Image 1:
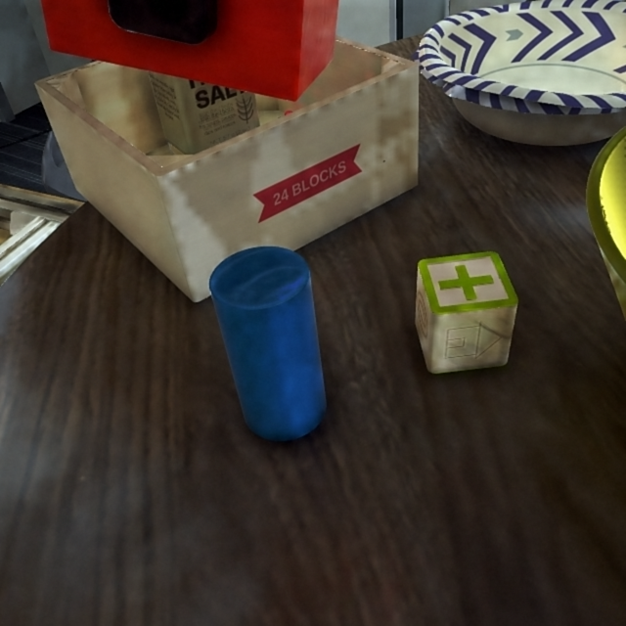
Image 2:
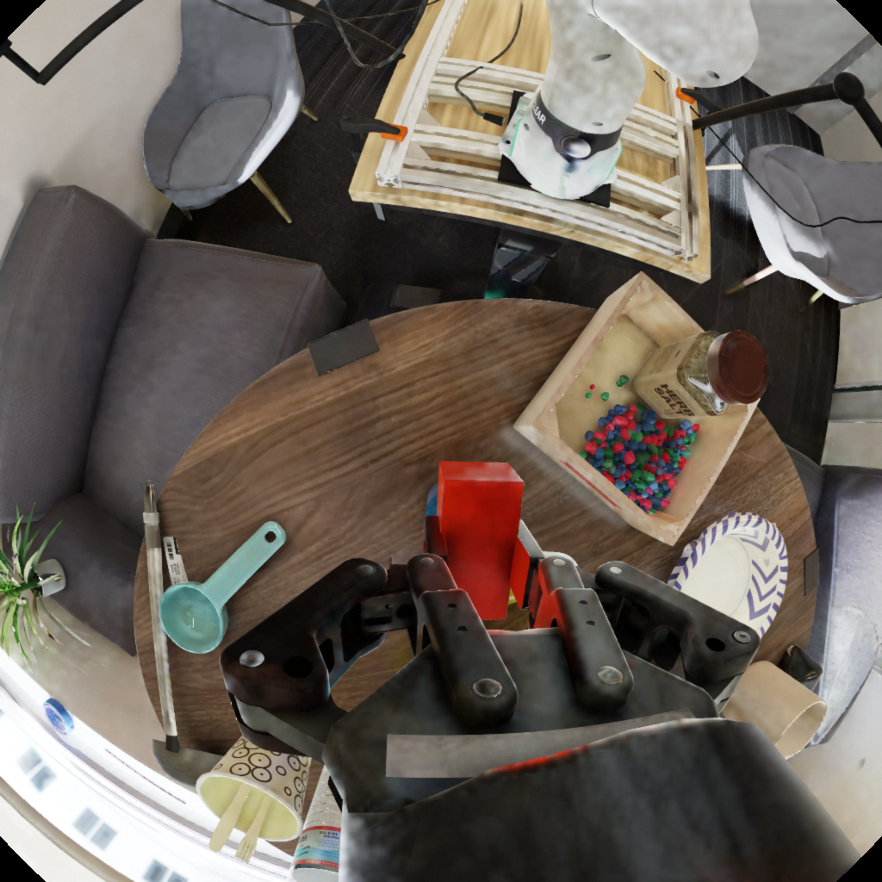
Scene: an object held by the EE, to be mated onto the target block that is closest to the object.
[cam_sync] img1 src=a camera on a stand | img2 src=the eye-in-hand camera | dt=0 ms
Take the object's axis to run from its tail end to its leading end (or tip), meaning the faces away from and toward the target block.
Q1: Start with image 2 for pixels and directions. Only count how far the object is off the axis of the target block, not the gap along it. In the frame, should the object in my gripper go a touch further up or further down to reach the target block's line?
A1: down

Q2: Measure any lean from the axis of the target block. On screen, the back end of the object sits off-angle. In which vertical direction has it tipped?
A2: Down

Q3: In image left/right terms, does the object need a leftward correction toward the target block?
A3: Yes

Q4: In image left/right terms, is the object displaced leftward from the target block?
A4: No

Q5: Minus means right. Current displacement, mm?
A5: -6.6 mm

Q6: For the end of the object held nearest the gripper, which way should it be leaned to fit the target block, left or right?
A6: left

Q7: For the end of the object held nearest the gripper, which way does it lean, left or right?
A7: right

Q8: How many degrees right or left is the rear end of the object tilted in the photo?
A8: 3.9° right.
